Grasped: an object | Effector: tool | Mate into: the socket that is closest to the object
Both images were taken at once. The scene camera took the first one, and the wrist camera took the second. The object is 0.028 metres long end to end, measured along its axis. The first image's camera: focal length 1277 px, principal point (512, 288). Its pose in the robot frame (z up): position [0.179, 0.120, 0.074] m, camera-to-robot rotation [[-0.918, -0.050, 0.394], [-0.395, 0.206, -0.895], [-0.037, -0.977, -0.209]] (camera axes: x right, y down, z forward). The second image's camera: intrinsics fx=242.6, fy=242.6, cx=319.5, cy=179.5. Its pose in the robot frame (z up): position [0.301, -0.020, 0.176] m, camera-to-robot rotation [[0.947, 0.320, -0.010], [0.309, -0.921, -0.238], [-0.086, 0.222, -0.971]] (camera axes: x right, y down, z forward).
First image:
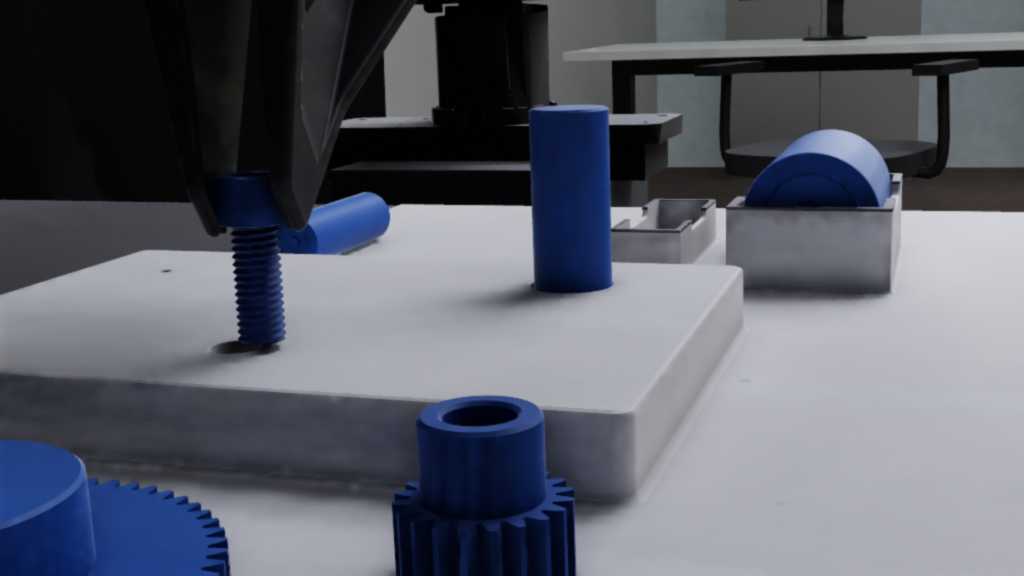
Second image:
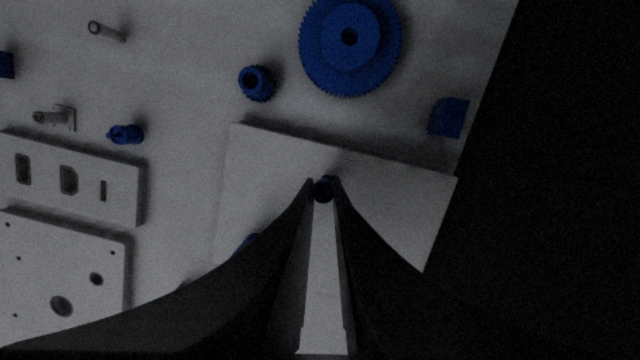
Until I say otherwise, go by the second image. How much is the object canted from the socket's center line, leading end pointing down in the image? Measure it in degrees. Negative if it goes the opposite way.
-1
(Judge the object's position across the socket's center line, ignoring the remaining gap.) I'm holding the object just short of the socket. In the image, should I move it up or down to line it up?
down
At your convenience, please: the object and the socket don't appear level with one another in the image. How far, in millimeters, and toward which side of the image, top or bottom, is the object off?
Toward the top, 1 mm
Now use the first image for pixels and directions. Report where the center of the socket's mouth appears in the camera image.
(236, 346)
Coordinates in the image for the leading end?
(262, 339)
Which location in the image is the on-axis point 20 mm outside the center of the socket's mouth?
(226, 232)
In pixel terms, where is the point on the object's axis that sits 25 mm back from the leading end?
(252, 194)
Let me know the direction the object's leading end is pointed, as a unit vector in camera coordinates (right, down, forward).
[0.03, 0.98, 0.20]
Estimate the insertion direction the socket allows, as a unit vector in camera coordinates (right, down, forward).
[0.04, 0.98, 0.21]
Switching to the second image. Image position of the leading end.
(326, 180)
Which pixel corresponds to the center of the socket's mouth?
(334, 182)
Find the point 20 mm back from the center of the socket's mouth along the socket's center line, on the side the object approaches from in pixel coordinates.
(333, 190)
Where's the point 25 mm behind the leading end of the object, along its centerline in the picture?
(323, 191)
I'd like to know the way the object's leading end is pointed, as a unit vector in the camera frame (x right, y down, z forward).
[0.09, -0.23, 0.97]
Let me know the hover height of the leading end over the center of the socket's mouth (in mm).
2 mm
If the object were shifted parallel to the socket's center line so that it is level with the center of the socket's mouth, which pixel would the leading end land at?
(326, 179)
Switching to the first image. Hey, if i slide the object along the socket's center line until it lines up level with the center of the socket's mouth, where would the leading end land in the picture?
(263, 348)
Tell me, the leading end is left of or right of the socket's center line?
right
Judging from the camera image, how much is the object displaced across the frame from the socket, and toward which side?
5 mm toward the right
